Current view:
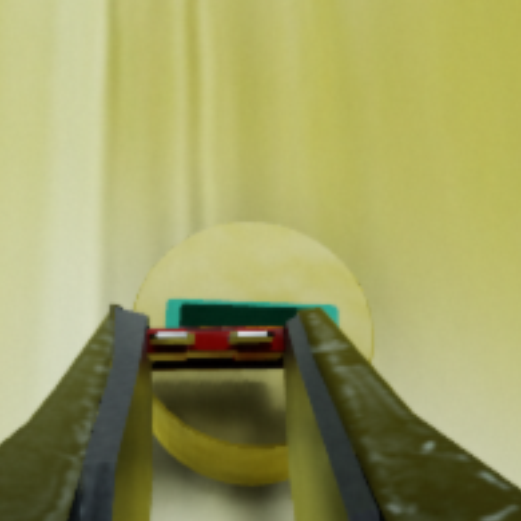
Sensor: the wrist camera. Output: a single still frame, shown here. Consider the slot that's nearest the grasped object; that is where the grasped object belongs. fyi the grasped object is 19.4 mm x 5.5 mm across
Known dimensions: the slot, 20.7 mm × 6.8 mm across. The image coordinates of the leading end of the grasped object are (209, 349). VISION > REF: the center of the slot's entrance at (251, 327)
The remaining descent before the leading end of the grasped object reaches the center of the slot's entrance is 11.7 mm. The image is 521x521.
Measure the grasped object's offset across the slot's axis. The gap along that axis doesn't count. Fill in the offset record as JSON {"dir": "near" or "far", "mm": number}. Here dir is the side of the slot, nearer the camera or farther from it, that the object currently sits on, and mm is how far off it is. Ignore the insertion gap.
{"dir": "near", "mm": 8.4}

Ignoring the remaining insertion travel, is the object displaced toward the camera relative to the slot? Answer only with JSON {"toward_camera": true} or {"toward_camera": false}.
{"toward_camera": true}

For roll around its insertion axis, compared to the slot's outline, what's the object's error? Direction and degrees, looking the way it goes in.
Counterclockwise 4°

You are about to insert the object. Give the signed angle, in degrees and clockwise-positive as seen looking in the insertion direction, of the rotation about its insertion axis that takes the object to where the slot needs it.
+4°

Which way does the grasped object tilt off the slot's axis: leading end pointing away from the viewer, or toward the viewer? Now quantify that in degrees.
away, 16°

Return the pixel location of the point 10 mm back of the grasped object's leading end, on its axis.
(210, 342)

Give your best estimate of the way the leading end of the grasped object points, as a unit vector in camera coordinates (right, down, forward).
[0.05, 0.25, 0.97]

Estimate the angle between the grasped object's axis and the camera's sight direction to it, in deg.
5°

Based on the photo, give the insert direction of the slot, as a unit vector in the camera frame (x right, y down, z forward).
[0.05, 0.51, 0.86]

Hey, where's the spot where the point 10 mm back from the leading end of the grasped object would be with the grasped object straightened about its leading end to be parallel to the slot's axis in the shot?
(210, 319)

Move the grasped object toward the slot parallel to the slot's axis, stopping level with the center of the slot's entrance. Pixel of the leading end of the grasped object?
(209, 380)
